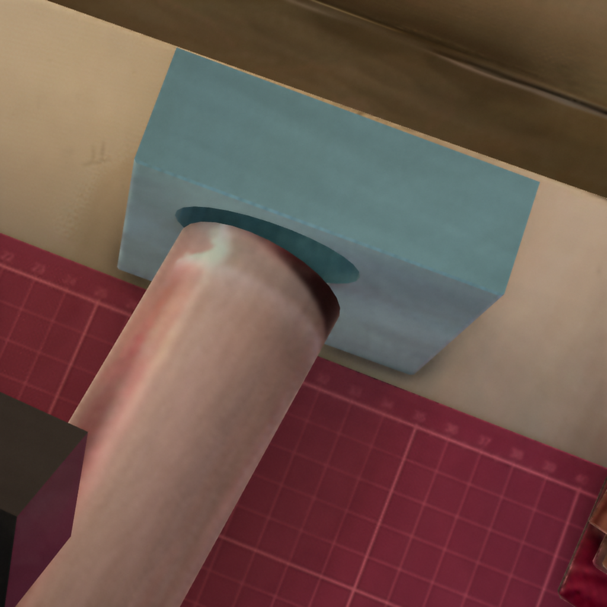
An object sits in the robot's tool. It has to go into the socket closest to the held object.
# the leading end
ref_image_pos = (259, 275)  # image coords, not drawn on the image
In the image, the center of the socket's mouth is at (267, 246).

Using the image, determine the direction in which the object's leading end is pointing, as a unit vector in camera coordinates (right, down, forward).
[0.43, -0.79, 0.45]
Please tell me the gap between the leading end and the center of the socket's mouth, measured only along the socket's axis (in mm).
7.8 mm
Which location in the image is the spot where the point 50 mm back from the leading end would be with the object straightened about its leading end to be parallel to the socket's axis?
(191, 465)
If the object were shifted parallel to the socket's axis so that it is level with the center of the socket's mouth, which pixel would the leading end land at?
(269, 246)
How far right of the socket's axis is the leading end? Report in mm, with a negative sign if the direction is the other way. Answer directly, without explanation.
0.6
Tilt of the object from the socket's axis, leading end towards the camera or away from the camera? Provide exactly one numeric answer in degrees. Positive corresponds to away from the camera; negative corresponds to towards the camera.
12
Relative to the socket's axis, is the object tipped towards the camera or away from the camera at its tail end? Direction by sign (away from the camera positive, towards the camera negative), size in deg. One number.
-12
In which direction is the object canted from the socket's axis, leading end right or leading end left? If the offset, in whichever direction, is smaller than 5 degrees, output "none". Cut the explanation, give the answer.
Right
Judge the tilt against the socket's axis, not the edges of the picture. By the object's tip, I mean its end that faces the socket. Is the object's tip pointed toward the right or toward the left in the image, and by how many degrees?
Toward the right, 9°
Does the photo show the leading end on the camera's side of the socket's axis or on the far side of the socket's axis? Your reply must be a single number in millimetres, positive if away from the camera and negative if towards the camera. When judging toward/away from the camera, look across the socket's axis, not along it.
-0.5
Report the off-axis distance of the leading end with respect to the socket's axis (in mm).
0.8 mm
